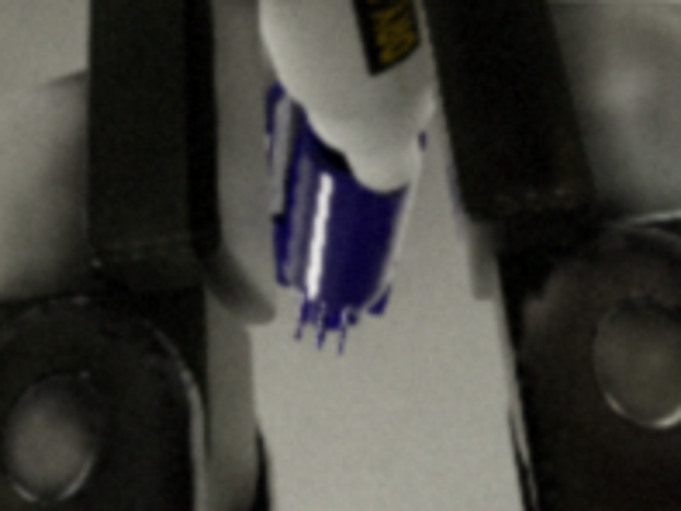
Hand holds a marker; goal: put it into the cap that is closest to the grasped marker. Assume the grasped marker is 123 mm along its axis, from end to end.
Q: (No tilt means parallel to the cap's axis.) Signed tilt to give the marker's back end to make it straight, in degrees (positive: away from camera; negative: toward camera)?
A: +11°
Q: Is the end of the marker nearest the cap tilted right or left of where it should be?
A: right
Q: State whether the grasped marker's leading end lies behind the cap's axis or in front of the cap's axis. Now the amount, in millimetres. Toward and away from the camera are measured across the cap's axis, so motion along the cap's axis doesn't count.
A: 13.1 mm in front
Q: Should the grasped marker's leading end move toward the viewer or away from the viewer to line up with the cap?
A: Away
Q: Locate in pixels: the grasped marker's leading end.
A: (392, 191)
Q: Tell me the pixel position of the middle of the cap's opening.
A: (362, 128)
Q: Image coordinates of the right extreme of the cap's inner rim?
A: (416, 142)
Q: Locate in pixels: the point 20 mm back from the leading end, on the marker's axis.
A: (369, 92)
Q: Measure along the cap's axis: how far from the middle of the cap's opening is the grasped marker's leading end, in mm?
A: 8.4 mm
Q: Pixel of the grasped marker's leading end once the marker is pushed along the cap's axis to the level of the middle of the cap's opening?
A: (382, 236)
